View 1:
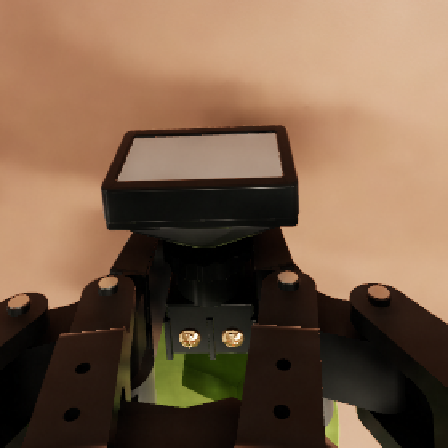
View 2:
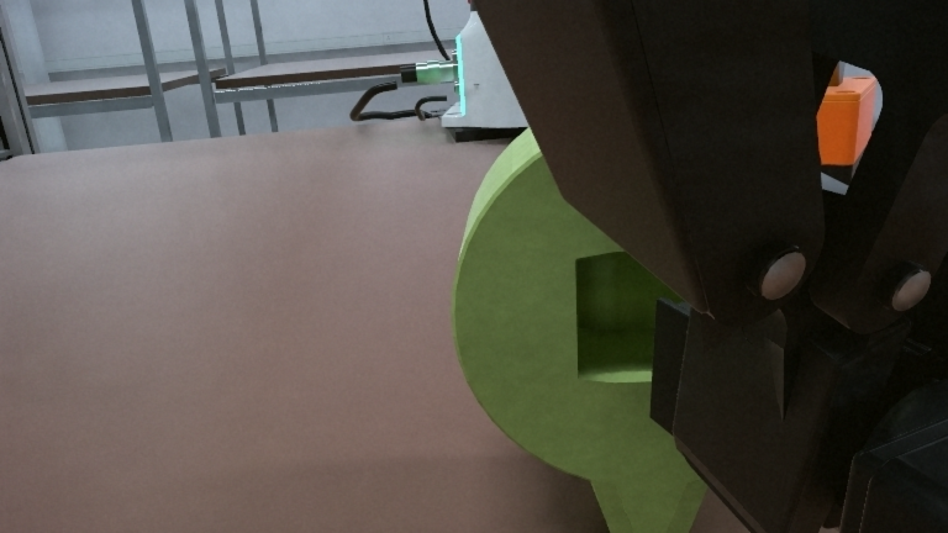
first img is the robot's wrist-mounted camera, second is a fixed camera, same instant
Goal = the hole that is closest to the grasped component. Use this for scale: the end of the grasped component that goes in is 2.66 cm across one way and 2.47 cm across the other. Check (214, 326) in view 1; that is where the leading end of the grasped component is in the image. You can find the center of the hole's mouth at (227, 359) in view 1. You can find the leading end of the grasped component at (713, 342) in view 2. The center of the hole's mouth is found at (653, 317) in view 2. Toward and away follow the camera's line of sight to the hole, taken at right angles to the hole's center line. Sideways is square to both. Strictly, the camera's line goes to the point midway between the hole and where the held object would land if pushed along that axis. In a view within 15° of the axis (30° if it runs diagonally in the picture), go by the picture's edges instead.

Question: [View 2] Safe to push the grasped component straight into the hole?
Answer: No. Swing the grasped component's back end 22.2 deg left and 16.2 deg closer to the camera, pivoting on its leading end. Move the grasped component 7.4 mm left and 4.8 mm closer to the camera. Then push it straight in.
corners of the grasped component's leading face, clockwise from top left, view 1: (176, 296), (255, 295), (259, 360), (167, 360)
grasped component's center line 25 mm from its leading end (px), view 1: (209, 256)
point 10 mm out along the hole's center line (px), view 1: (240, 337)
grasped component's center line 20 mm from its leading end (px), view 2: (805, 396)
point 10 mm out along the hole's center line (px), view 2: (663, 340)
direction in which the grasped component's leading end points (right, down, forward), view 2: [-0.41, -0.32, 0.85]
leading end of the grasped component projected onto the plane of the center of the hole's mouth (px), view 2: (700, 320)
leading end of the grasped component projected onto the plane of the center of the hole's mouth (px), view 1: (202, 347)
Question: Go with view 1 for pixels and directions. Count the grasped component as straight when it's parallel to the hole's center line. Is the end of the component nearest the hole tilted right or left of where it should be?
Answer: right
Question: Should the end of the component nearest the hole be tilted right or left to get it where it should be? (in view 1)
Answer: left
